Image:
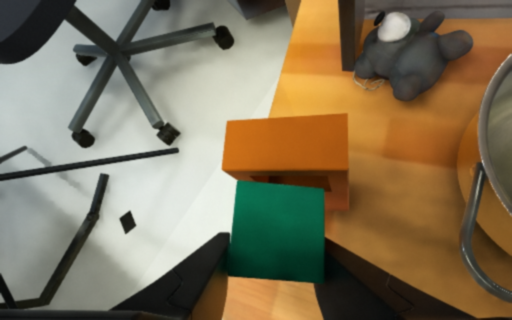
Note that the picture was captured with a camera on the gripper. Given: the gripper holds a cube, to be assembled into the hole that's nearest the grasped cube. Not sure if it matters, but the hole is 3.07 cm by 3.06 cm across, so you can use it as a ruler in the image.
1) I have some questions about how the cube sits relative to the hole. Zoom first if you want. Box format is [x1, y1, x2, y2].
[140, 60, 370, 290]
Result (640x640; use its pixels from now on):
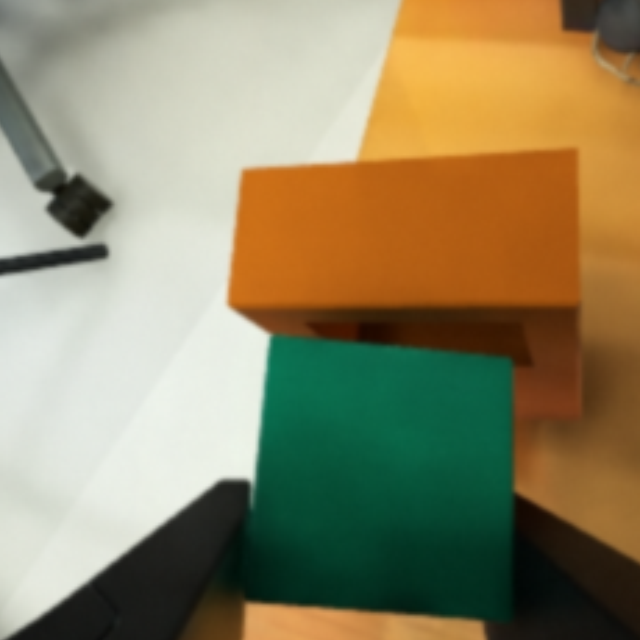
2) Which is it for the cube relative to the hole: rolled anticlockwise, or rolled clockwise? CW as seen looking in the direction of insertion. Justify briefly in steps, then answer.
Across its leading end, its midline runs from (266, 360) to (481, 381)
Matched to the hole, that would run from (273, 370) to (484, 371)
So it's rolled about 22° clockwise
Final answer: clockwise
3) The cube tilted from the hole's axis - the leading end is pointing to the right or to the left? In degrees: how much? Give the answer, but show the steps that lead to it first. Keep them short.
Leading end at (374, 371)
20 mm back along its center line: (366, 526)
If it were straight, that would be at (366, 526)
The difference has a component of 0.4 px to the right
At about 7.89 px/mm, that's 0.4 / 7.89 = 0.1 mm
Its tail end leans asin(0.1 / 20) = 0° that way
Final answer: 0°
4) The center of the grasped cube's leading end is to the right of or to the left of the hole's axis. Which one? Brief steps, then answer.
Leading end at (374, 371), hole at (426, 345)
Gap along the axis ≈ 7.3 mm
Pushed straight in, it lands at (377, 318)
Its miss has a component of 49.7 px to the left
Scale that way ≈ 6.87 px/mm
Offset = 49.7 / 6.87 = 7.2 mm
Final answer: left
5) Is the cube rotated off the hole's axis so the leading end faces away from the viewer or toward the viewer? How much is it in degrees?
3° away
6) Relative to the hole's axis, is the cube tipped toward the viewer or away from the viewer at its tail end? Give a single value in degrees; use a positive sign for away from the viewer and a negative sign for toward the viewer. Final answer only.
-3
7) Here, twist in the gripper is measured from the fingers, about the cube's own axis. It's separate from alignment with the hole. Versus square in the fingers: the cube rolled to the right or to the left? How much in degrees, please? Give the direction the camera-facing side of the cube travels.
2° right
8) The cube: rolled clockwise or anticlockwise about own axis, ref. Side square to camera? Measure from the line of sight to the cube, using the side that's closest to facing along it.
clockwise
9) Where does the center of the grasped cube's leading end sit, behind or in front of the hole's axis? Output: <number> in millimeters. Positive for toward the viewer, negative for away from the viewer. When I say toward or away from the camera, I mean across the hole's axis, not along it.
15.9
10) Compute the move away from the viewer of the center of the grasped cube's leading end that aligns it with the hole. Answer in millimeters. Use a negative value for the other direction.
15.9
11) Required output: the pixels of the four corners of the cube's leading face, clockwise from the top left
(270, 332), (515, 356), (454, 401), (264, 383)
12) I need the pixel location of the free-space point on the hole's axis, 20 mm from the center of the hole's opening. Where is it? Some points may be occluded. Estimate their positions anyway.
(421, 478)
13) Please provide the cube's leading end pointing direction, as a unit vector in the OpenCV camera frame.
[0.08, -0.94, 0.33]
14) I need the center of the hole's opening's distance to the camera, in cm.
12.6 cm
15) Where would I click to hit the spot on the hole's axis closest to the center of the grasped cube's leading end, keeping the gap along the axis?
(424, 392)
